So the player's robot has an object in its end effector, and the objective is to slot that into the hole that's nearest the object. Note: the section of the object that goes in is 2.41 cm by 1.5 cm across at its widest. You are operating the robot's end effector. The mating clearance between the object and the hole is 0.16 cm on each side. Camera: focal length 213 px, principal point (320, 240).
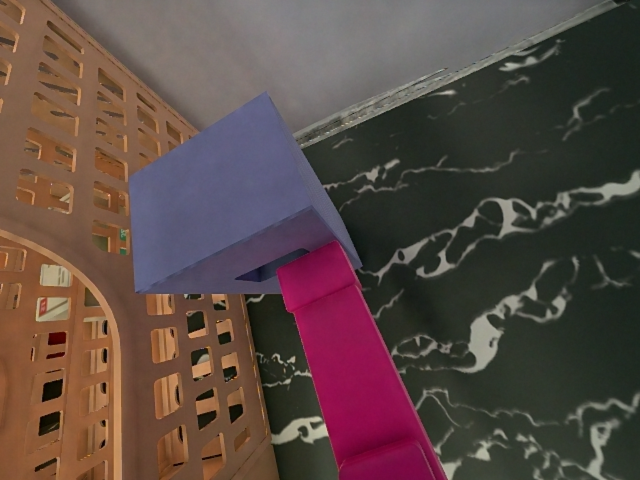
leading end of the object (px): (312, 259)
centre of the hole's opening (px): (278, 267)
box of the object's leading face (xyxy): [273, 237, 345, 278]
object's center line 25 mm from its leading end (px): (337, 328)
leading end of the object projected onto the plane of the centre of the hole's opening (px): (310, 254)
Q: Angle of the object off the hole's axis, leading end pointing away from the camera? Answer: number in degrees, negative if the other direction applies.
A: 9
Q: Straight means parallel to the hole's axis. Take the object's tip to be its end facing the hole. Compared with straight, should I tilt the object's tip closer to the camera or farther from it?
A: Closer to the camera.
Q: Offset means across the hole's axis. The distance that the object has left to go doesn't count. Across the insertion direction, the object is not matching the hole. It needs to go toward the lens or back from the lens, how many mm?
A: Back from the lens, 2 mm.
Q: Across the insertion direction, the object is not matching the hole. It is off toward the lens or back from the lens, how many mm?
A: Toward the lens, 2 mm.
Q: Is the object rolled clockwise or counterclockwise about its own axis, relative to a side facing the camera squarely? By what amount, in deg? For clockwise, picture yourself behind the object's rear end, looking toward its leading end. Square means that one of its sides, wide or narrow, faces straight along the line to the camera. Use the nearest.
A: 13° counterclockwise
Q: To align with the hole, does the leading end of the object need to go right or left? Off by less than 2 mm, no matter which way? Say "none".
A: left
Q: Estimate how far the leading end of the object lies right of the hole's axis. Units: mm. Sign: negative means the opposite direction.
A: 12
